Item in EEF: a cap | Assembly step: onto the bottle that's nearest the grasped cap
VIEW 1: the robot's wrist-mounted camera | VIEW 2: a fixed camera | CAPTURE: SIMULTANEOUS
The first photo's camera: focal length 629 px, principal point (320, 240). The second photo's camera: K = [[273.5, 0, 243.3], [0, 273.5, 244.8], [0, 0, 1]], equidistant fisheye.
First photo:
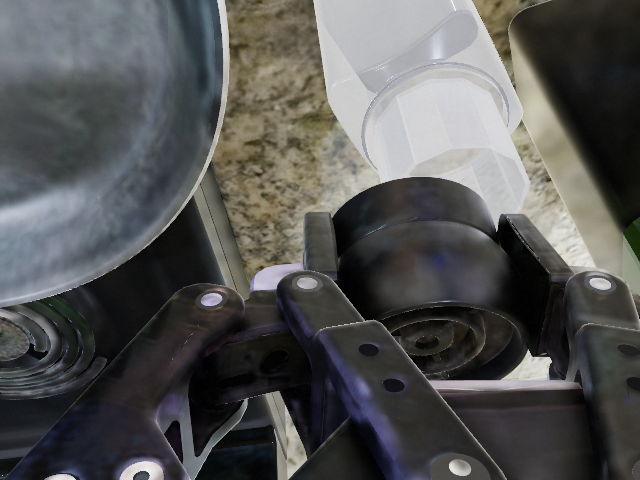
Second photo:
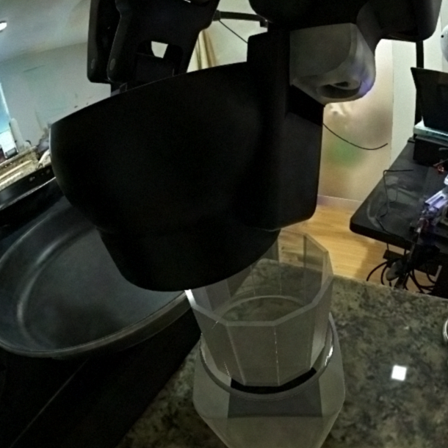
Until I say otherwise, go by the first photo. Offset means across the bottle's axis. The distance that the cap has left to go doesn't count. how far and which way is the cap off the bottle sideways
16 mm left

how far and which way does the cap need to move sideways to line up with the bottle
16 mm right

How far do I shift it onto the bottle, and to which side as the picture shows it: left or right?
16 mm to the right

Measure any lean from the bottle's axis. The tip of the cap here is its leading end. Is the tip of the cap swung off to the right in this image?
Yes.

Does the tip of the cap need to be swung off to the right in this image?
No.

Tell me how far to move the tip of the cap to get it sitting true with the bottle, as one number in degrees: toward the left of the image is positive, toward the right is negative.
2°

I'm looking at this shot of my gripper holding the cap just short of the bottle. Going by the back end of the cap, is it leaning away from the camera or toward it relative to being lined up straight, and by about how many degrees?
Away from the camera, 2°
